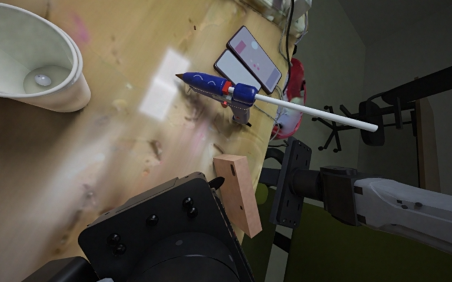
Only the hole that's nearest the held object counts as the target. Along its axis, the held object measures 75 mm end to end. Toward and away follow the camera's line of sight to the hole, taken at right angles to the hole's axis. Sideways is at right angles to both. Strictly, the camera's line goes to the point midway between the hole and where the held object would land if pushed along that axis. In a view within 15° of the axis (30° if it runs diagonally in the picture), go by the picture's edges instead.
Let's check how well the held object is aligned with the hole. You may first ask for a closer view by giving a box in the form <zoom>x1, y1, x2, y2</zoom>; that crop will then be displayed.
<zoom>170, 120, 270, 220</zoom>
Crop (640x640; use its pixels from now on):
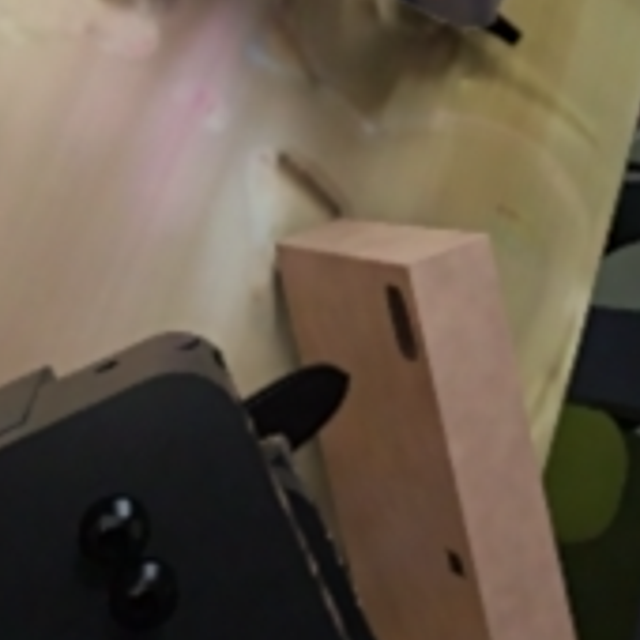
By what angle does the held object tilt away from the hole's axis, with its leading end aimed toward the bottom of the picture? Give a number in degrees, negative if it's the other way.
-9
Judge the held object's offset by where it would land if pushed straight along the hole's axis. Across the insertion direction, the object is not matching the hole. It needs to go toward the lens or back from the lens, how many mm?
Toward the lens, 5.3 mm.
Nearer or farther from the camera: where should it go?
nearer
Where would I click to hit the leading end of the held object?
[344, 374]
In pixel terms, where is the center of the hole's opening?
[401, 322]
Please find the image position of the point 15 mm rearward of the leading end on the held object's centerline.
[289, 410]
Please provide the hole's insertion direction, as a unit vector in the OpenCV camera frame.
[0.83, -0.24, 0.50]
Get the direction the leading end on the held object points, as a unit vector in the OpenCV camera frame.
[0.76, -0.37, 0.53]
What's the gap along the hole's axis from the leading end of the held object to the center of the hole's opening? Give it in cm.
1.54 cm
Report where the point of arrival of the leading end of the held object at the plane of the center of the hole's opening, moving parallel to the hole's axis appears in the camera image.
[400, 349]
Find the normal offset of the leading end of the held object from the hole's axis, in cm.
0.76
